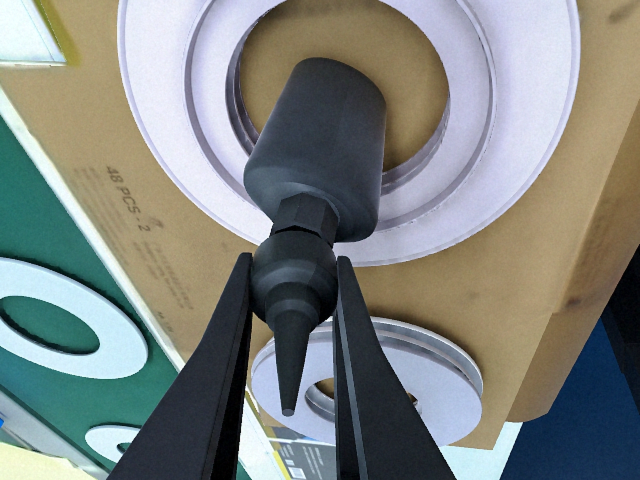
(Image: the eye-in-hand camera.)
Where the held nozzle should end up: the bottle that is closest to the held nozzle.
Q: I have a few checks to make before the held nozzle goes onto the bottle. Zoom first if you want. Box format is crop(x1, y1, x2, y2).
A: crop(70, 150, 400, 480)
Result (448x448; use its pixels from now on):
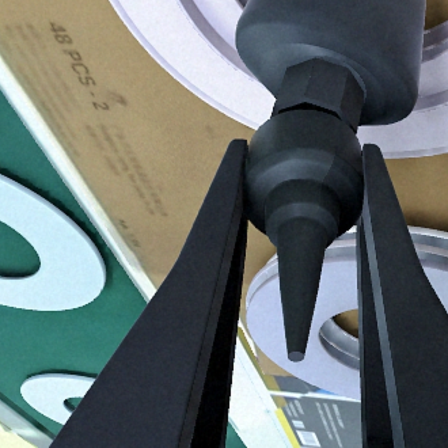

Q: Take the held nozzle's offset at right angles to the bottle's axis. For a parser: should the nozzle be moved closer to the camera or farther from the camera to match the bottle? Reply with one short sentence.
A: It should be moved closer to the camera.

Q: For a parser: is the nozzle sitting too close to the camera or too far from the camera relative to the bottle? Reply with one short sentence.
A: It is too far from the camera.

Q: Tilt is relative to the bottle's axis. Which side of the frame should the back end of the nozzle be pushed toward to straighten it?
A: Left

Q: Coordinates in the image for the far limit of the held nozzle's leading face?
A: [295, 200]

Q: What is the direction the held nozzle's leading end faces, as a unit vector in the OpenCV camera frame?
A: [-0.02, -0.54, 0.84]

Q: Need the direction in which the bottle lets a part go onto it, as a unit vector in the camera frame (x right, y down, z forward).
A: [0.15, -0.69, 0.71]

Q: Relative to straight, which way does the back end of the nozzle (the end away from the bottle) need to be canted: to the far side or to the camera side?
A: Far side

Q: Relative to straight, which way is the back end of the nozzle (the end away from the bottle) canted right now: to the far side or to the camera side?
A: Camera side

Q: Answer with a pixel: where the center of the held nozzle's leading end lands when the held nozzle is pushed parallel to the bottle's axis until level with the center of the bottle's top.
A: [308, 144]

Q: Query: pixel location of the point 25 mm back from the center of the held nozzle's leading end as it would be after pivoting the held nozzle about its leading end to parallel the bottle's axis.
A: [280, 250]

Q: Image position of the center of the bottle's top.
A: [310, 131]

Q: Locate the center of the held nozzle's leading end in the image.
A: [305, 157]

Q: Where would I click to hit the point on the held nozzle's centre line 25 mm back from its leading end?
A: [301, 234]

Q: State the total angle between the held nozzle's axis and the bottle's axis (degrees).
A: 15.5
